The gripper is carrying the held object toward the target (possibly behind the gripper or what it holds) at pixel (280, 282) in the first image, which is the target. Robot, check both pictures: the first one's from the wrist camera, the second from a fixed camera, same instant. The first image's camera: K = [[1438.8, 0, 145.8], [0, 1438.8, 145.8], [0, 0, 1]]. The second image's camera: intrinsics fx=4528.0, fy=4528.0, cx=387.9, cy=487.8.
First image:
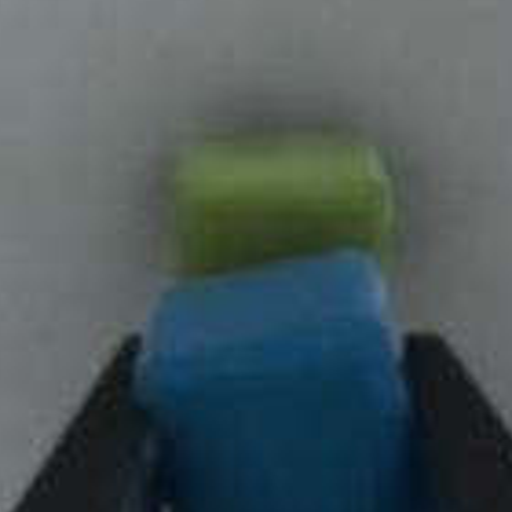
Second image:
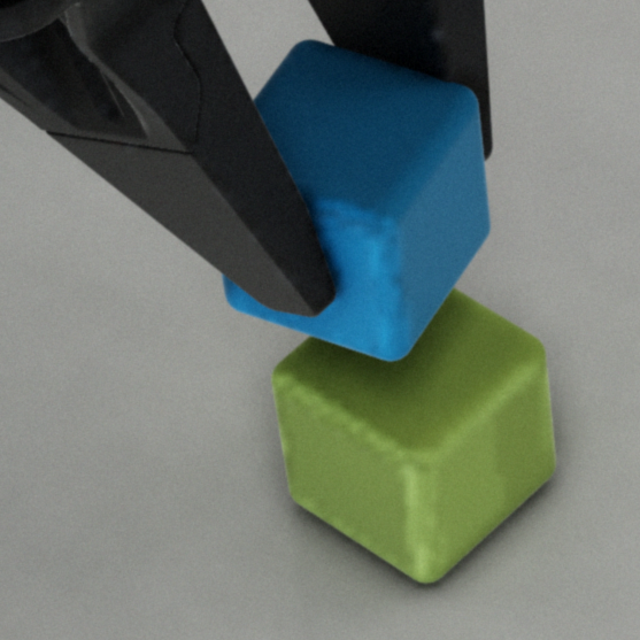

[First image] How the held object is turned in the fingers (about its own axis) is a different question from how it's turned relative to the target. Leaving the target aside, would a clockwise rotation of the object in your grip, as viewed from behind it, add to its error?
No

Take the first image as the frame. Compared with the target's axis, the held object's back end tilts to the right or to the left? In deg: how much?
left, 0.4°

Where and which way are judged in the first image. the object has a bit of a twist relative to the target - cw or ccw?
ccw

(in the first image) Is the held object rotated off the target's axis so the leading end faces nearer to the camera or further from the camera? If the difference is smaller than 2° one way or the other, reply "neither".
neither

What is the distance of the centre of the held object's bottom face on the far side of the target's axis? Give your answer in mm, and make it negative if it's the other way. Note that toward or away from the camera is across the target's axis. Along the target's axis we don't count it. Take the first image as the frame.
+6
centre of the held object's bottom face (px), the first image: (281, 363)
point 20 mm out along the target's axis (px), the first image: (283, 342)
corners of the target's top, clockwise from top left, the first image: (178, 183), (388, 187), (379, 379), (176, 372)
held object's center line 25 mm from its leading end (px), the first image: (284, 460)
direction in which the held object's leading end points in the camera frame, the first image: [0.08, -0.24, 0.97]
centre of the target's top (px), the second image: (406, 352)
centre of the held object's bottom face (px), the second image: (360, 273)
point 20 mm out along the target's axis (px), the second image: (392, 243)
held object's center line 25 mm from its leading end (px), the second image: (341, 131)
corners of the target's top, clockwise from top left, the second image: (266, 366), (401, 250), (546, 338), (412, 459)
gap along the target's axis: 11 mm
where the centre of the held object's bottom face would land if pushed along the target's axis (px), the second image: (368, 330)
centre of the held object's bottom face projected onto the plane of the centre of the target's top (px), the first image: (280, 331)

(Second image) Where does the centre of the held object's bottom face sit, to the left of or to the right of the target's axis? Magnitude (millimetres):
left, 4 mm
